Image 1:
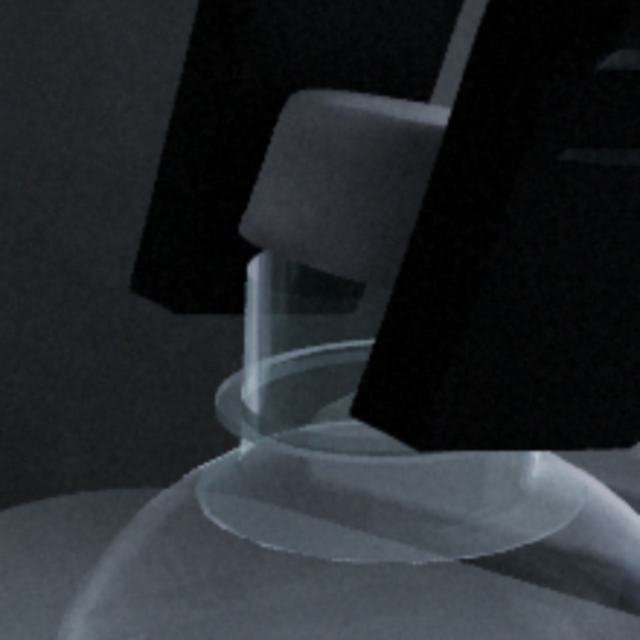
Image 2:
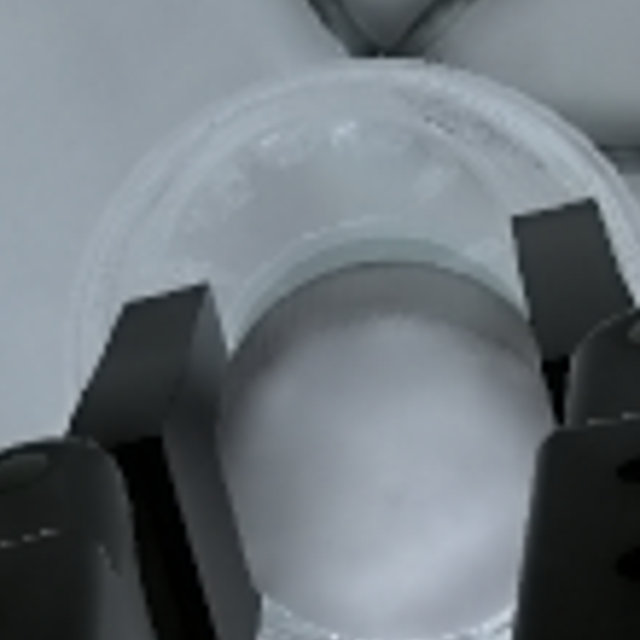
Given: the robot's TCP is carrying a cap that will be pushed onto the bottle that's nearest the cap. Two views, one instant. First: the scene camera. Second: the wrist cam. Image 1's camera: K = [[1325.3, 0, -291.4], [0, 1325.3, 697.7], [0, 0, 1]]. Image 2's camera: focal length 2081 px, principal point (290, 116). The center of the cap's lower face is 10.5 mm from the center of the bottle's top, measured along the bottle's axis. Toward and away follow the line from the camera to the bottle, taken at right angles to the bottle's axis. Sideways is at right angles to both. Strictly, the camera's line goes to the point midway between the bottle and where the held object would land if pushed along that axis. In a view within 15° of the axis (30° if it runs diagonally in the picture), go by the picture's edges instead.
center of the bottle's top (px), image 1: (389, 386)
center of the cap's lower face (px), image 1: (407, 265)
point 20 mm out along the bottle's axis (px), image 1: (413, 143)
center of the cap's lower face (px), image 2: (392, 426)
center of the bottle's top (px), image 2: (389, 406)
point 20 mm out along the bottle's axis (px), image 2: (402, 436)
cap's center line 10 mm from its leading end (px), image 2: (395, 482)
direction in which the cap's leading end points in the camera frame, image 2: [0.03, -0.27, 0.96]
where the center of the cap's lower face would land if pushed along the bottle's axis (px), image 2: (386, 411)
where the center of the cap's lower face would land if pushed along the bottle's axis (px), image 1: (395, 387)
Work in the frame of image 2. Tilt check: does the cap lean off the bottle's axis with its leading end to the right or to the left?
right
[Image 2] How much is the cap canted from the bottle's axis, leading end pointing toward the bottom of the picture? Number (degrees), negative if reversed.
-17
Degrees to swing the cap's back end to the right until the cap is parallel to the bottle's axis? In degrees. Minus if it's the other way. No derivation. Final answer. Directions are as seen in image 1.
-16
